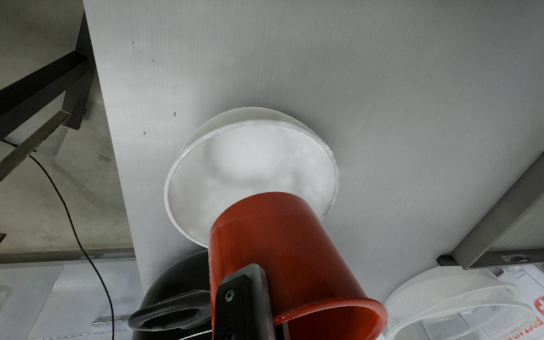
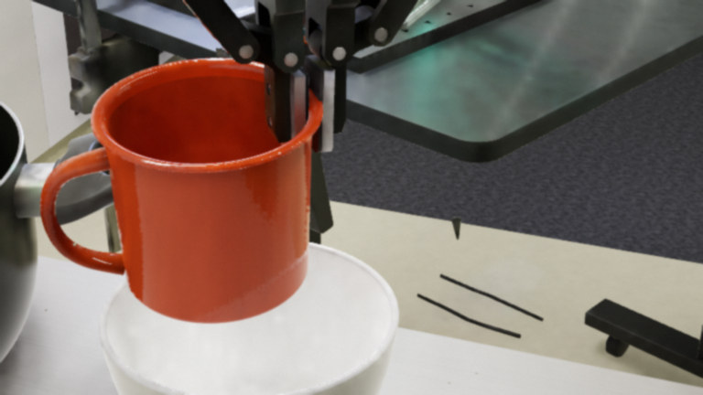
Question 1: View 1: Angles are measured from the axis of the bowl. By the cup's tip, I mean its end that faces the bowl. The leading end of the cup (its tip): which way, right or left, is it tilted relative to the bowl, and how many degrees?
Left, 5°

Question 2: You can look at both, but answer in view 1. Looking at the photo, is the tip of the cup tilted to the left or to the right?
To the left.

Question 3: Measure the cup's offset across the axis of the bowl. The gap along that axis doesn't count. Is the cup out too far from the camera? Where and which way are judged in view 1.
Yes

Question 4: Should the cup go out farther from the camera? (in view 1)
No
